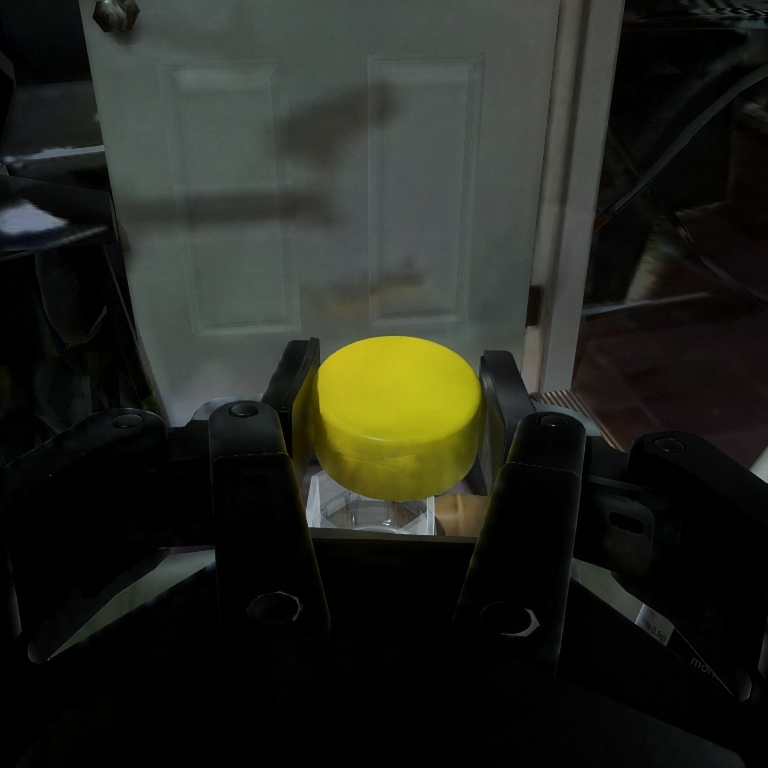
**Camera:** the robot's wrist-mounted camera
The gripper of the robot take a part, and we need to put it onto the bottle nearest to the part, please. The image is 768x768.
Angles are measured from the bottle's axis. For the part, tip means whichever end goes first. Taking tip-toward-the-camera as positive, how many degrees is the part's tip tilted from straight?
-6 degrees
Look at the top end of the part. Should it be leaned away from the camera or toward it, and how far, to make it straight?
Away from the camera, 6 degrees
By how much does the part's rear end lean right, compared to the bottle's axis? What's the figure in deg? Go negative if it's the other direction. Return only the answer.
1
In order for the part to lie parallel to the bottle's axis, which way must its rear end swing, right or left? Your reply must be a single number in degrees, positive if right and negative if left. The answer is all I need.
-1
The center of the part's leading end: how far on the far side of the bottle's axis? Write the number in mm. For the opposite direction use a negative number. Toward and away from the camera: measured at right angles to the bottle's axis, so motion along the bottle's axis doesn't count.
3
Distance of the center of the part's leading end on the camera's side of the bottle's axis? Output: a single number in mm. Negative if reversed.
-3
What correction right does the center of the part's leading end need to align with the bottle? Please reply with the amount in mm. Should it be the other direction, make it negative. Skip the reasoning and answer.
-5
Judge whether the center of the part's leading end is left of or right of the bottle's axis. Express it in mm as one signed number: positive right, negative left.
5
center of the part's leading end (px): (395, 442)
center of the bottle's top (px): (371, 493)
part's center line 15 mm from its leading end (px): (397, 387)
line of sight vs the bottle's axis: 50°
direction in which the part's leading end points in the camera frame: [-0.01, 0.78, 0.63]
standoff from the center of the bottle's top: 11 mm
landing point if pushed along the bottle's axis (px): (395, 483)
